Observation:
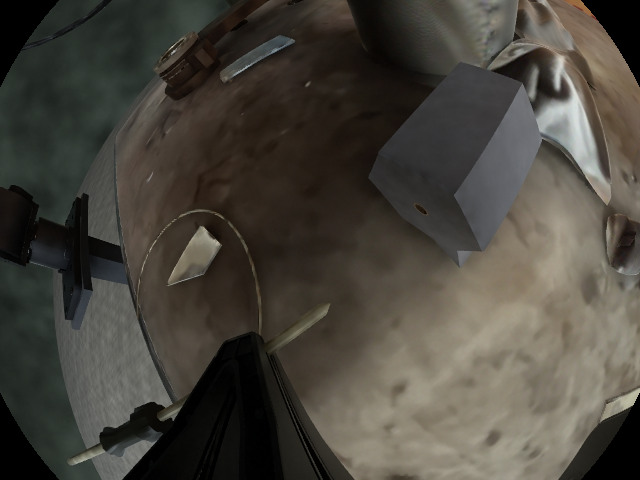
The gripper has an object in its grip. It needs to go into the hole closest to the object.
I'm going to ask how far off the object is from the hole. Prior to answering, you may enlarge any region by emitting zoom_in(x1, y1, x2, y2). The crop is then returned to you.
zoom_in(230, 90, 500, 360)
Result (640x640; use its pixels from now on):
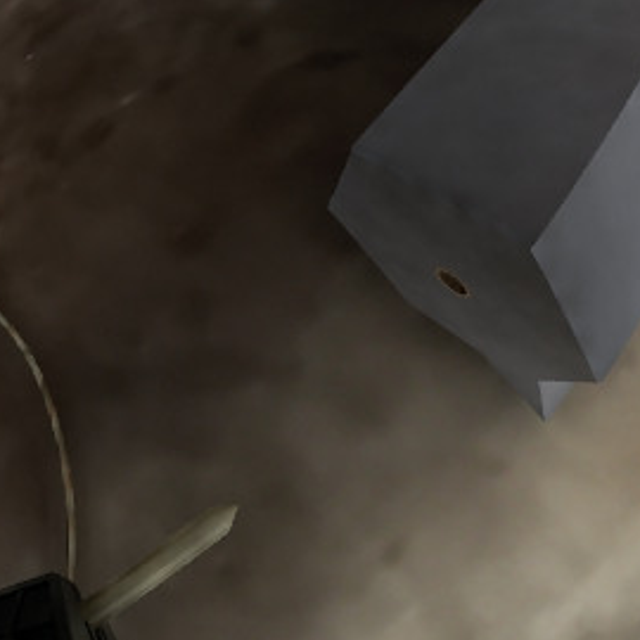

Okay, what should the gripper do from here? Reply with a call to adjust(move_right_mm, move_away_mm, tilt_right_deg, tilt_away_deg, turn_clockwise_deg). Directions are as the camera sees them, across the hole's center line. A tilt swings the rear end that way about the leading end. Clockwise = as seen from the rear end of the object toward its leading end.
adjust(2.6, 3.1, 10, 11, 0)

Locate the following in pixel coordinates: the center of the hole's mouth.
(452, 283)

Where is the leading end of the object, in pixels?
(238, 504)

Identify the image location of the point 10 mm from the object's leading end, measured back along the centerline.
(174, 553)

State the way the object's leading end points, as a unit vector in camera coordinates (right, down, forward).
[0.79, -0.60, 0.12]

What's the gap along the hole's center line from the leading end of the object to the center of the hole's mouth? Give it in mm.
39.4 mm

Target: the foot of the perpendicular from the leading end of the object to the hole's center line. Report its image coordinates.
(256, 514)

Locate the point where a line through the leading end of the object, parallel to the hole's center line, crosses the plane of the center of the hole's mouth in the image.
(442, 264)
